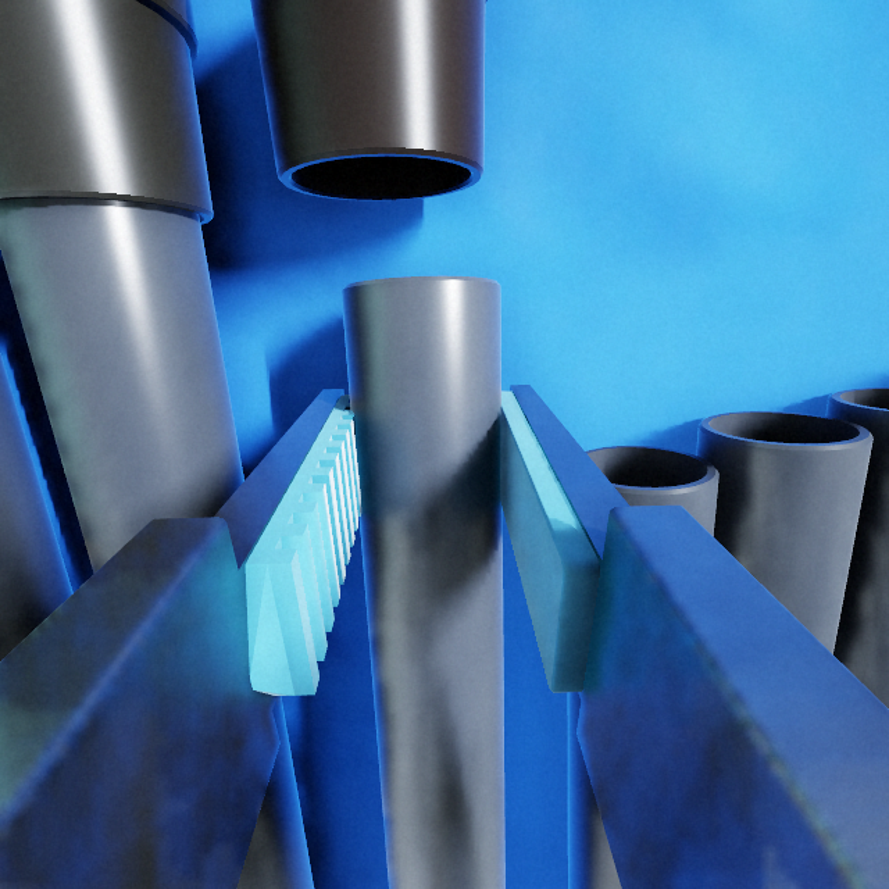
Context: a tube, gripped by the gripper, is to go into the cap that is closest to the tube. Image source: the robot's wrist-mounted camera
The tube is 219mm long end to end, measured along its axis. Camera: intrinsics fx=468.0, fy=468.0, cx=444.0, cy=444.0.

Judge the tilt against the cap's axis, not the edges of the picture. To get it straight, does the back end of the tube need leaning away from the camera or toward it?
Away from the camera
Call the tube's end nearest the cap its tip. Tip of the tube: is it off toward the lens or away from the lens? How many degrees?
Away from the lens, 4°
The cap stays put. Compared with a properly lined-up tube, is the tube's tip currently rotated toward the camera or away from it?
The tip is rotated 4° away from the camera.
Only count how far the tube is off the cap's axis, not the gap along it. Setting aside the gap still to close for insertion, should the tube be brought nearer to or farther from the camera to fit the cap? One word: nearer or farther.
nearer
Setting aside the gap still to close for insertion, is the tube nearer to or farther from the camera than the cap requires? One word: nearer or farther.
farther
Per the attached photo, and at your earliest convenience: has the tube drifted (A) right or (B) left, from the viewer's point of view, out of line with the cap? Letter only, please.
A
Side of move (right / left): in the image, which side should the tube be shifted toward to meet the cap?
Left
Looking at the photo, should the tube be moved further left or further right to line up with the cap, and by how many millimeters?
Further left, 4.8 mm
